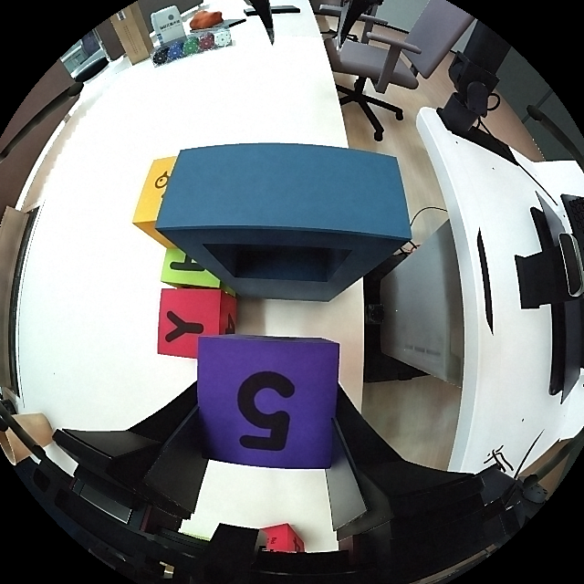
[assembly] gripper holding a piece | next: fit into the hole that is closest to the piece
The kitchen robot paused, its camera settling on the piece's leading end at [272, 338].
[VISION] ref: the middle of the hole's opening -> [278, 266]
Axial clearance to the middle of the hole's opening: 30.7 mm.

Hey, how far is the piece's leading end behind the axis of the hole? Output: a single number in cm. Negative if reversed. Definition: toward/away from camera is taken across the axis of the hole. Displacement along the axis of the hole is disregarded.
+0.74
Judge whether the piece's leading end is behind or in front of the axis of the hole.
Behind
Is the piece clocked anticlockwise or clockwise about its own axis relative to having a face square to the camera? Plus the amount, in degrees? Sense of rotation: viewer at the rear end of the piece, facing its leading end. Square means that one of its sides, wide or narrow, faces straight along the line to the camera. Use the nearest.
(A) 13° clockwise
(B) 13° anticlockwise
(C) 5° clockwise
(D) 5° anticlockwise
D
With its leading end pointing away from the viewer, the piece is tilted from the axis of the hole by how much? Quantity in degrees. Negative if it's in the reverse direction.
0
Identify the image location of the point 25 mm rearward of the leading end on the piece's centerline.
[271, 392]
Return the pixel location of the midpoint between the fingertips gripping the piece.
[273, 371]
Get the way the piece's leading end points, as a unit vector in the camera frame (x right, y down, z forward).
[0.03, -0.99, 0.16]
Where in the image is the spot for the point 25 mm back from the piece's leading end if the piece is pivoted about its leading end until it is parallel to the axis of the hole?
[270, 392]
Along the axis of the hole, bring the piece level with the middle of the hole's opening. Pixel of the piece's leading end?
[276, 270]
